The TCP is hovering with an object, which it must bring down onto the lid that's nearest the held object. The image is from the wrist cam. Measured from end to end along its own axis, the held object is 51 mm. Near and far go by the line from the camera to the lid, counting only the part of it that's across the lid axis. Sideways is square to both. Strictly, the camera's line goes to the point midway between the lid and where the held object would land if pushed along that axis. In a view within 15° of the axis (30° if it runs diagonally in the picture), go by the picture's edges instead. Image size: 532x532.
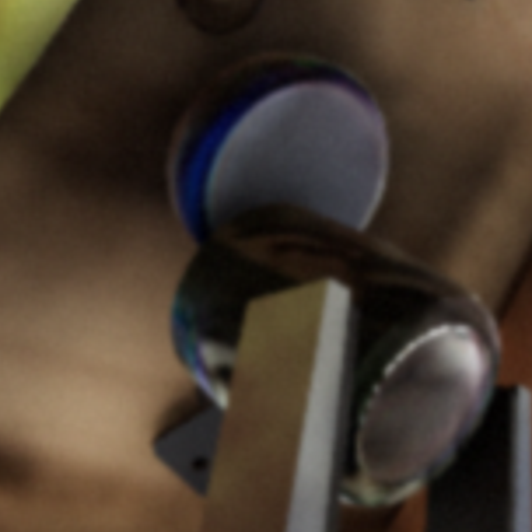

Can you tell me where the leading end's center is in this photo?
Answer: (252, 293)

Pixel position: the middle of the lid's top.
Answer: (298, 177)

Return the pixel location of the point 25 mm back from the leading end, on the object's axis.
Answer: (327, 338)

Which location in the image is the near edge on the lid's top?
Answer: (221, 112)

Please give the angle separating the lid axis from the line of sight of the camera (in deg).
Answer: 35

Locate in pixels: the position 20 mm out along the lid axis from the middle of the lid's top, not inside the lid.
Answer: (355, 212)

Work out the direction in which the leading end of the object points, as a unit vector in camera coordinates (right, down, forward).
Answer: [-0.62, -0.15, 0.77]

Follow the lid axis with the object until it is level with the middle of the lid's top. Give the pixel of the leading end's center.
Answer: (242, 284)

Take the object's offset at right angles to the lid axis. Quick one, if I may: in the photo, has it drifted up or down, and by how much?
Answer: Down, 23 mm

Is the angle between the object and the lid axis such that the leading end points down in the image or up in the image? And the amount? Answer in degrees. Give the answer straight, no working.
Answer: 7° down
